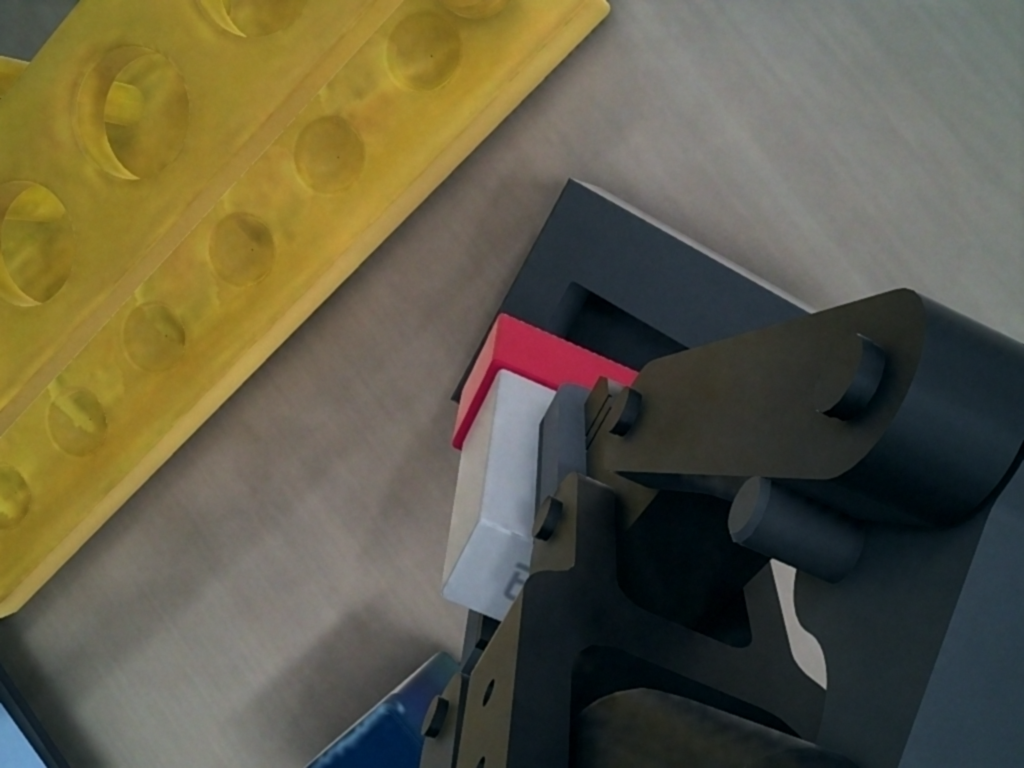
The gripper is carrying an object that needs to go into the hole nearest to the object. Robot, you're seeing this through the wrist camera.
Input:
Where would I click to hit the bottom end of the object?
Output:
(576, 394)
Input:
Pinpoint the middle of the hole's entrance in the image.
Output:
(632, 371)
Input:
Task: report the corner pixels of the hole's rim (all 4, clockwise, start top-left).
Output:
(571, 279), (745, 380), (694, 464), (526, 362)
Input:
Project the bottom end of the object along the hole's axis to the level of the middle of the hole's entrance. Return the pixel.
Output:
(606, 379)
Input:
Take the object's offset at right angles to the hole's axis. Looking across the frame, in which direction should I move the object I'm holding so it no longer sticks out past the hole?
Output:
To the right.
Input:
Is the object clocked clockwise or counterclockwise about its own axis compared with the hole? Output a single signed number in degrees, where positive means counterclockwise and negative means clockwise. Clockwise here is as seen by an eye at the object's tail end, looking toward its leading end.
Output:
1.9
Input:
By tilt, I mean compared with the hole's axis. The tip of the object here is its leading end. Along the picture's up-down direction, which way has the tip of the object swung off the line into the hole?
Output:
Upward
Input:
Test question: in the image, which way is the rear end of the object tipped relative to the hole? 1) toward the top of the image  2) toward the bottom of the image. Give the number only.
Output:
2
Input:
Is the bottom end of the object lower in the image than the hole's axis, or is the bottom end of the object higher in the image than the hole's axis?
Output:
Lower
